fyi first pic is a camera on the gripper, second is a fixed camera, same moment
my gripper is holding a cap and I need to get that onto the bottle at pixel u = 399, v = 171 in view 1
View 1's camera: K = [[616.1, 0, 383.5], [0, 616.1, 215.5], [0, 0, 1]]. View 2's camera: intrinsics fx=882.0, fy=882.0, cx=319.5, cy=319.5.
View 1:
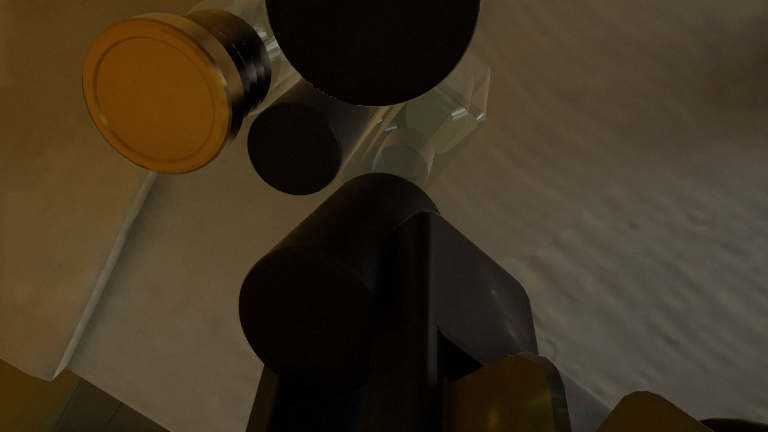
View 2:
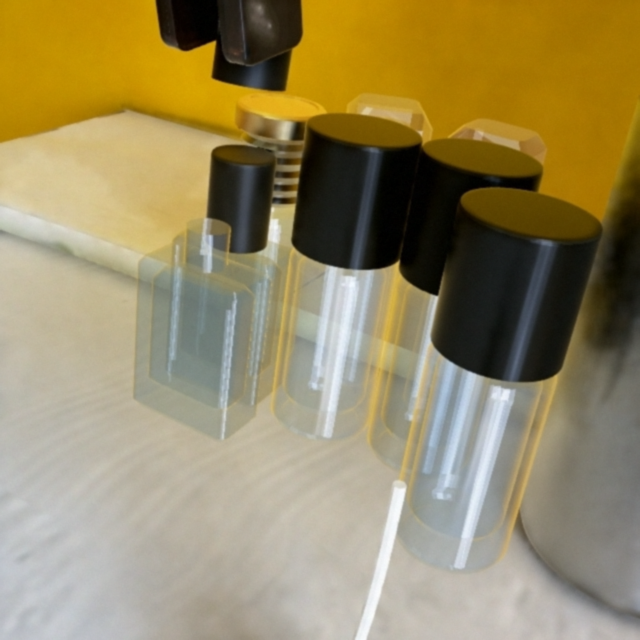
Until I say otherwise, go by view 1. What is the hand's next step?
Swing the cap's back end 8 degrees to the right, pivoting on its leading end. Shift the cap 0.14 cm to the left and 0.82 cm further from the camera. Then slide it straight on.
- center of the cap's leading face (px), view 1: (384, 232)
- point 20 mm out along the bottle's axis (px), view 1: (383, 211)
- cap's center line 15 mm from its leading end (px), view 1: (349, 277)
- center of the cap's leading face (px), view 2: (248, 83)
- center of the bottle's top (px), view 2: (208, 226)
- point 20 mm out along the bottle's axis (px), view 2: (213, 157)
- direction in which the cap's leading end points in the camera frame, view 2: [-0.18, 0.93, 0.33]
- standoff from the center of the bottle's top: 4.16 cm
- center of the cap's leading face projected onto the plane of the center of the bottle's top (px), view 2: (234, 234)
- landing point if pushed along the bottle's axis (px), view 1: (419, 141)
